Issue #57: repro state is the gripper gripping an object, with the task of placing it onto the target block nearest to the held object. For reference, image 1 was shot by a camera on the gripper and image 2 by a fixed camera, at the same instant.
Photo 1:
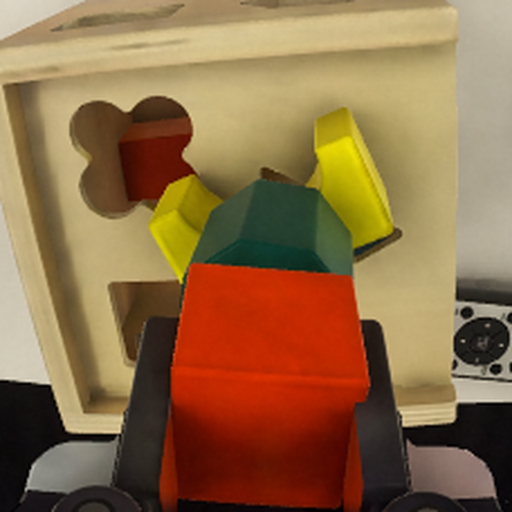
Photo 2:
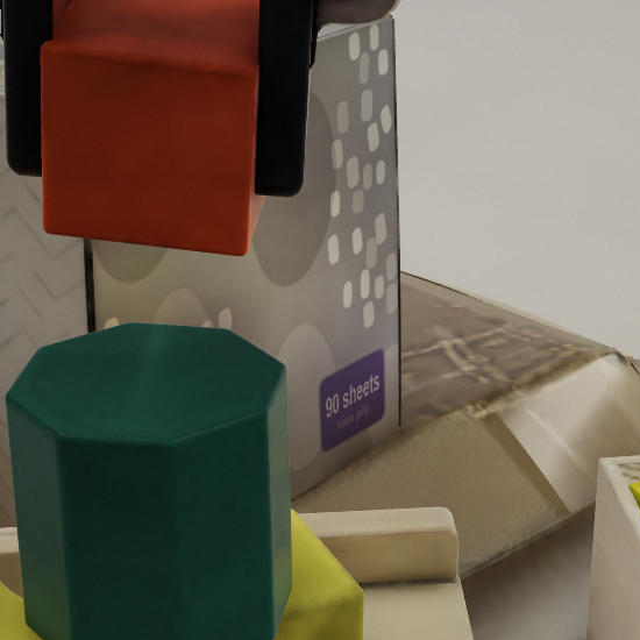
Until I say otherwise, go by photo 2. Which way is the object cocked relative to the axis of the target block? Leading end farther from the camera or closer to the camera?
farther

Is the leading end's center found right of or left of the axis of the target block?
right

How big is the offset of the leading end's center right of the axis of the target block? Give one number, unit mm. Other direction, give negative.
3

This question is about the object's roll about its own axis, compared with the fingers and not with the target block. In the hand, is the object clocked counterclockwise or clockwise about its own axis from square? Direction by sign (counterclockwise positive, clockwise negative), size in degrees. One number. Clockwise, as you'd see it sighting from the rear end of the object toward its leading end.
-4

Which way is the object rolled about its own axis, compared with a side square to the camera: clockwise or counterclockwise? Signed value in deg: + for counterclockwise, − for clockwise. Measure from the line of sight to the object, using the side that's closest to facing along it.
-10

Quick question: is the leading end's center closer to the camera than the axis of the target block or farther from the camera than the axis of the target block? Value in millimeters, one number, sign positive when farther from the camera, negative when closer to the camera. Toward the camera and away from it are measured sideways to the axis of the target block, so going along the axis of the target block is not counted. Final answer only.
12

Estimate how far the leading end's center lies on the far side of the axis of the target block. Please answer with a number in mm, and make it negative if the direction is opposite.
12
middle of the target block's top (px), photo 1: x=263, y=323
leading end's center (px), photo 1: x=264, y=334
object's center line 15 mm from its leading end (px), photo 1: x=263, y=388
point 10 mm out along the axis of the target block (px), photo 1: x=260, y=349
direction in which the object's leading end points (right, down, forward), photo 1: [0.02, -0.45, 0.89]
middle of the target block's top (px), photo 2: x=148, y=376
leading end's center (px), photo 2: x=164, y=201
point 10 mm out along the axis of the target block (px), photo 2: x=145, y=314
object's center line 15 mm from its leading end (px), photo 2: x=166, y=107
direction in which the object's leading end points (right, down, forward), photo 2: [-0.13, 0.86, 0.50]
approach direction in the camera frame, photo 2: [-0.06, 0.90, 0.43]
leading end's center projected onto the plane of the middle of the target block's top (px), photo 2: x=169, y=340
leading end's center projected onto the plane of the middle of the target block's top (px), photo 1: x=272, y=275

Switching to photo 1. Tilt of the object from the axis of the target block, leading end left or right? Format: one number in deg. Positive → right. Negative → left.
-4

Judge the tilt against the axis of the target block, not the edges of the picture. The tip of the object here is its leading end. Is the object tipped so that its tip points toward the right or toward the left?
Its tip points toward the left.

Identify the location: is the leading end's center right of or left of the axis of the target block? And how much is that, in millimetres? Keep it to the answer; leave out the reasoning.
1 mm right

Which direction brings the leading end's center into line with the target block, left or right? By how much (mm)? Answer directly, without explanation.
1 mm left
